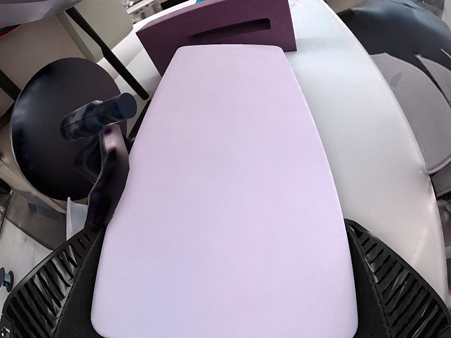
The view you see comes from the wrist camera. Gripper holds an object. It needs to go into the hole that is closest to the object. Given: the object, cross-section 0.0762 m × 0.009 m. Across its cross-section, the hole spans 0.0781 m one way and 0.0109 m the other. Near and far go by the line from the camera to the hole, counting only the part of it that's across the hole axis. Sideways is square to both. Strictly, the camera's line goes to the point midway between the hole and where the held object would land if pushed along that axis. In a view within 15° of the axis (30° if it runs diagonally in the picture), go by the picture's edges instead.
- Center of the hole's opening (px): (225, 31)
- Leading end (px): (229, 49)
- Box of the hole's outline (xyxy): [184, 17, 271, 46]
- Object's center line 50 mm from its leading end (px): (228, 82)
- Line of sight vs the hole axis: 23°
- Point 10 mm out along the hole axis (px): (223, 35)
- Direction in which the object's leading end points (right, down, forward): [0.02, -0.81, 0.59]
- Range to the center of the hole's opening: 20.0 cm
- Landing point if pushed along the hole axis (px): (236, 32)

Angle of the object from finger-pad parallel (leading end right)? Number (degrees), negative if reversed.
0

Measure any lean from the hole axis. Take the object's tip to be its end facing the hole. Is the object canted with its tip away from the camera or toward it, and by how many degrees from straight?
Tip away from the camera, 7°

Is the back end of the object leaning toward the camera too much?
Yes

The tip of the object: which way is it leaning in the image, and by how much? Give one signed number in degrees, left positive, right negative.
7°

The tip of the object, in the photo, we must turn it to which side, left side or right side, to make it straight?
right

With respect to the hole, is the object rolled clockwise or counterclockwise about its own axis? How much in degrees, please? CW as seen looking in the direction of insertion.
Clockwise, 16°

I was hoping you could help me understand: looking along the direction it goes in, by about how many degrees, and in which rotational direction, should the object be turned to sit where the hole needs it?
16° counterclockwise
